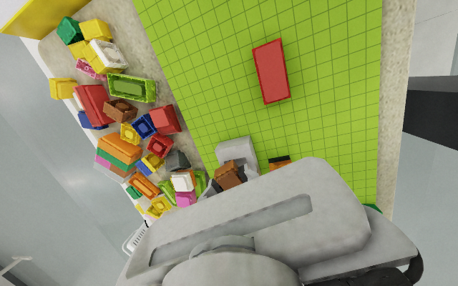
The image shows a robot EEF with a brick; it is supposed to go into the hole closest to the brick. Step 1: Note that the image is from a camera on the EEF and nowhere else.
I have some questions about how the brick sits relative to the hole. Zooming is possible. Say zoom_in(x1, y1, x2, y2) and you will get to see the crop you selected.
zoom_in(190, 130, 290, 230)
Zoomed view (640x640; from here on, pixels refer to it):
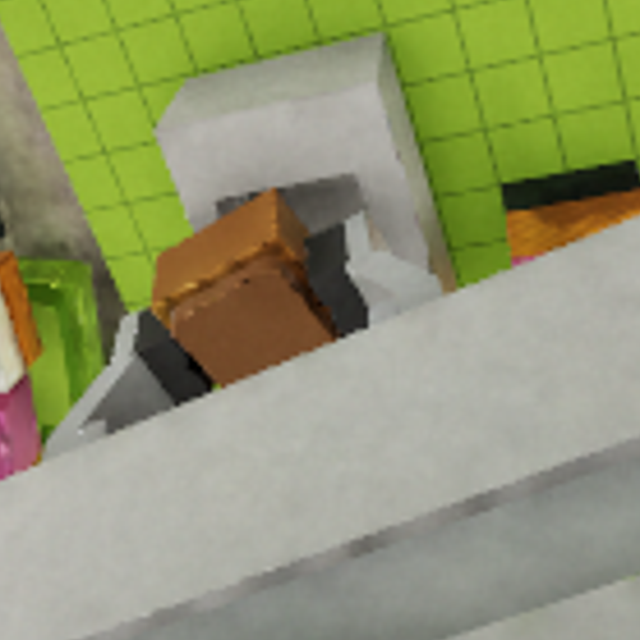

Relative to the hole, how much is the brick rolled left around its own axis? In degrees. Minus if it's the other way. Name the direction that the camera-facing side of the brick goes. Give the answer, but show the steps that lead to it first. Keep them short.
Across its leading end, its midline runs from (197, 302) to (313, 236)
Matched to the hole, that would run from (188, 288) to (321, 251)
So it's rolled about 16° left
Answer: 16

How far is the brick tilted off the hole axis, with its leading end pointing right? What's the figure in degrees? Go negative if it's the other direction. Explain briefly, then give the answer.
Leading end at (254, 270)
20 mm back along its center line: (256, 327)
If it were straight, that would be at (237, 325)
The difference has a component of 18.5 px right
At about 4.87 px/mm, that's 18.5 / 4.87 = 3.8 mm
Its back end leans asin(3.8 / 20) = 11° that way, so its leading end points left
Answer: -11

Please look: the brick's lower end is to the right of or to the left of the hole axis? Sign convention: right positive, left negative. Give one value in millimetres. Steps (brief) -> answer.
Leading end at (254, 270), hole at (304, 248)
Gap along the axis ≈ 7.2 mm
Pushed straight in, it lands at (259, 252)
Its miss has a component of 42.0 px left
Scale that way ≈ 4.34 px/mm
Offset = 42.0 / 4.34 = 9.7 mm
Answer: -9.7
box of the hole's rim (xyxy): [213, 171, 395, 318]
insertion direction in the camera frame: [0.18, -0.39, 0.90]
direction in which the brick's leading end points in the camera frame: [-0.01, -0.41, 0.91]
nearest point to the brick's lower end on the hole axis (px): (300, 266)
